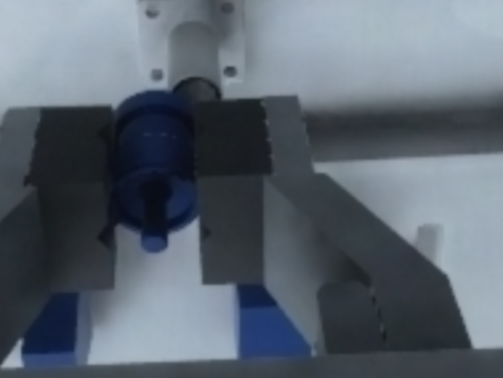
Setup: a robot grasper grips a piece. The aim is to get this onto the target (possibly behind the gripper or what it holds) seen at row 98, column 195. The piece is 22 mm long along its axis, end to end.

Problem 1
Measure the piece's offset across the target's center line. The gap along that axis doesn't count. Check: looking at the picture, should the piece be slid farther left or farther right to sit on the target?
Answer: Farther right

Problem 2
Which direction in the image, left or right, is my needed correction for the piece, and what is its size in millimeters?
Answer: Right, 6 mm

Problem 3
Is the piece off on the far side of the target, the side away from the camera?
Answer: Yes

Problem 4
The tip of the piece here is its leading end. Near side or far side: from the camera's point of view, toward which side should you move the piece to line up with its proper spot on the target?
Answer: Near side

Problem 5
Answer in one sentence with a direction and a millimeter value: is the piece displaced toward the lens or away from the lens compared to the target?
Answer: It is displaced 1 mm away from the lens.
